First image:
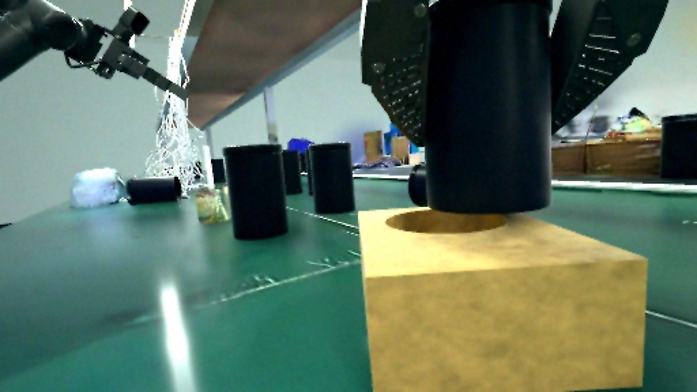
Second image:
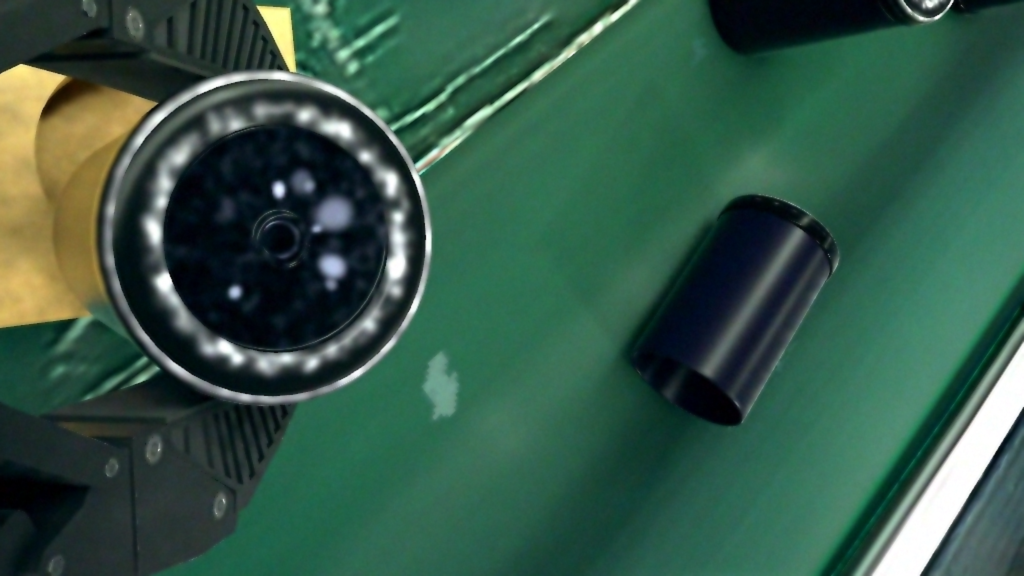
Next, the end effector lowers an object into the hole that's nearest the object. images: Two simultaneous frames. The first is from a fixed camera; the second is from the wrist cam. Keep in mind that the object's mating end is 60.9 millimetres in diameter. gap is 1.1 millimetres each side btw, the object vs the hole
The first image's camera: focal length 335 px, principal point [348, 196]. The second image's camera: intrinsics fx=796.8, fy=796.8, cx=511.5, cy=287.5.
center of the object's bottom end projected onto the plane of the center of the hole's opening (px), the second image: [168, 236]
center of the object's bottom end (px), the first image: [485, 204]
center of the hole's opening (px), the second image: [159, 159]
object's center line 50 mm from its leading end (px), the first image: [482, 109]
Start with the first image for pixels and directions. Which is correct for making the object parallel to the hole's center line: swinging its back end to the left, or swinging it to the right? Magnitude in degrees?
right, 1°
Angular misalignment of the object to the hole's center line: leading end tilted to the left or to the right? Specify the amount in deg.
right, 1°
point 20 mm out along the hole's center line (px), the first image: [442, 182]
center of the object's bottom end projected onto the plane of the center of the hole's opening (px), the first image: [486, 216]
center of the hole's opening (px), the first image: [443, 219]
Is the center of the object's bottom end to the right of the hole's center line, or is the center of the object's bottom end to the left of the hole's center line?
right
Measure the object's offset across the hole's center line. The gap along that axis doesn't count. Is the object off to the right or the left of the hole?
It's off to the right.
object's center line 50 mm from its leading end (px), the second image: [218, 238]
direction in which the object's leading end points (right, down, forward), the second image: [-0.57, -0.06, 0.82]
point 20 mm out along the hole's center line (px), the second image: [173, 154]
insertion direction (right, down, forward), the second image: [-0.56, -0.07, 0.83]
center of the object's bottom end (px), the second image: [173, 236]
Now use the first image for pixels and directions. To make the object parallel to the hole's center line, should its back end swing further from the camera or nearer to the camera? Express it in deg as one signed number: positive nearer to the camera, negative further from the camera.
1
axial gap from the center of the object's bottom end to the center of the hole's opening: 6.9 mm
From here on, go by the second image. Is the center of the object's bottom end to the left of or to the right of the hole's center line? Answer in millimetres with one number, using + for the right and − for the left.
1.6
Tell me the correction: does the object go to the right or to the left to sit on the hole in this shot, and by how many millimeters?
To the left, 1.6 millimeters
